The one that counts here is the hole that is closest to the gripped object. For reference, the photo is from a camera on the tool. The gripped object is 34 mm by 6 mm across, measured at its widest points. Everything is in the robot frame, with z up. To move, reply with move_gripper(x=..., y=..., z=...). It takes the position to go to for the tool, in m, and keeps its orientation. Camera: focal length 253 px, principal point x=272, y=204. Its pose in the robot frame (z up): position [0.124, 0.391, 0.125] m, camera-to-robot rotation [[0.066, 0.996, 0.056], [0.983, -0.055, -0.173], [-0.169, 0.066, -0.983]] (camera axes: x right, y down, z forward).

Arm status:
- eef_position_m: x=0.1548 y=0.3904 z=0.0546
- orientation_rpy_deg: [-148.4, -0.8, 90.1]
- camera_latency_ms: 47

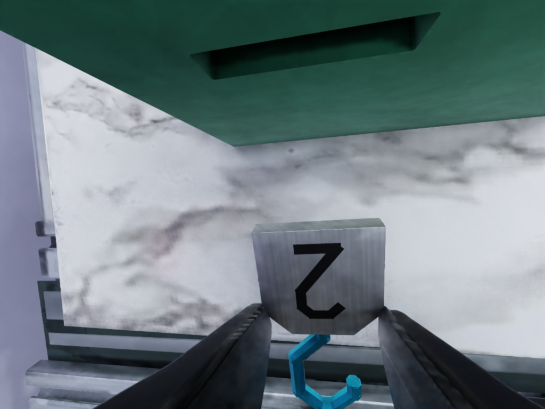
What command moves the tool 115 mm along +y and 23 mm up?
move_gripper(x=0.1548, y=0.5054, z=0.0776)

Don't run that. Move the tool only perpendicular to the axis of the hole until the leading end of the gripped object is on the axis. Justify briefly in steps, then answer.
Now at x=0.1548 y=0.3904 z=0.0546
Move by x=0.0000 y=0.0003 z=0.0222
x: 0.1548 + 0.0000 = 0.1548
y: 0.3904 + 0.0003 = 0.3907
z: 0.0546 + 0.0222 = 0.0768
Final answer: move_gripper(x=0.1548, y=0.3907, z=0.0768)
